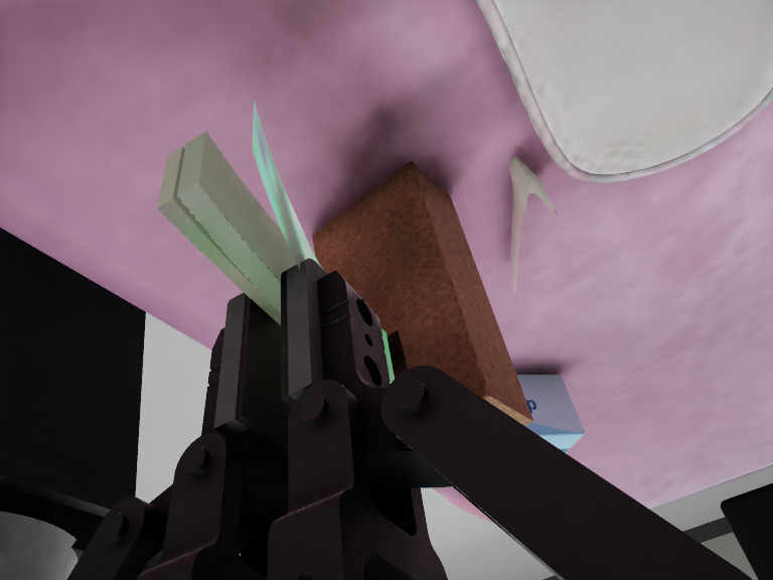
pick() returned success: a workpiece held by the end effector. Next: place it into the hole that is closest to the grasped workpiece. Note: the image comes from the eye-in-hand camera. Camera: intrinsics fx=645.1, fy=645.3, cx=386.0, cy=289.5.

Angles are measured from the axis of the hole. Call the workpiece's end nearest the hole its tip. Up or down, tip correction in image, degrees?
Up 13°
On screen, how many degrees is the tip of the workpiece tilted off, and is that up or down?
13°, down
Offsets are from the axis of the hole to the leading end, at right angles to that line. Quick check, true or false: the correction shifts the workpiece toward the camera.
False
